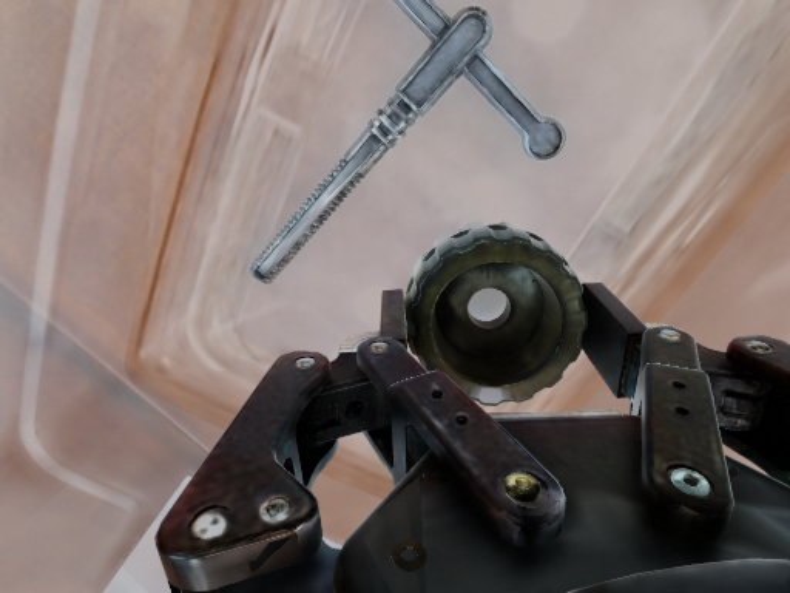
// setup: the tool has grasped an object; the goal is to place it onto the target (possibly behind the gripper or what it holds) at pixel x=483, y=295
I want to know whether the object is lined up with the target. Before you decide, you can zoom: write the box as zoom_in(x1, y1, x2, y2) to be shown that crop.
zoom_in(390, 170, 620, 400)
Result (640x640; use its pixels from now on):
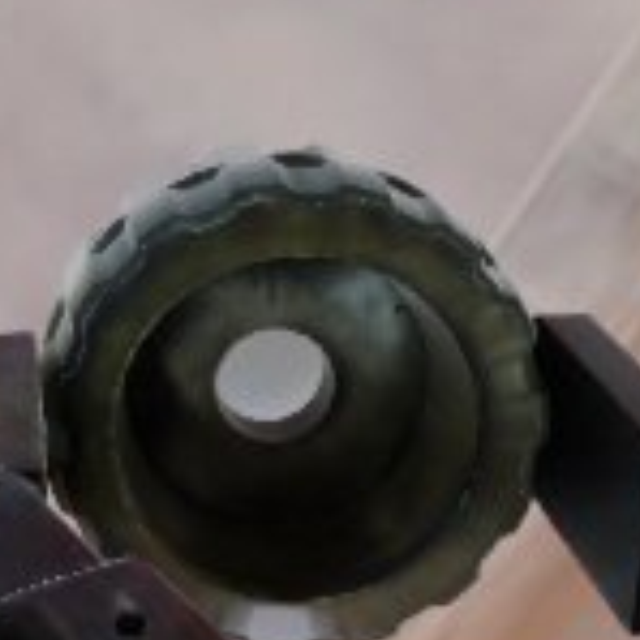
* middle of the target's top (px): (258, 348)
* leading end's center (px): (266, 365)
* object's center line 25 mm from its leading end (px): (289, 422)
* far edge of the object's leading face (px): (328, 563)
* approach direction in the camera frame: [0.05, -0.38, 0.92]
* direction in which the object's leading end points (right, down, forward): [0.07, -0.26, 0.96]
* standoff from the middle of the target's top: 6.6 mm
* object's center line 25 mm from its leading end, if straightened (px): (291, 447)
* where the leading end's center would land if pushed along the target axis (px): (260, 347)

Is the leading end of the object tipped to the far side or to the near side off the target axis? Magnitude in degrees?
far side, 7 deg

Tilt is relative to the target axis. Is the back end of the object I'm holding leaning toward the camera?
Yes.
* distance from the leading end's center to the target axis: 0.3 mm
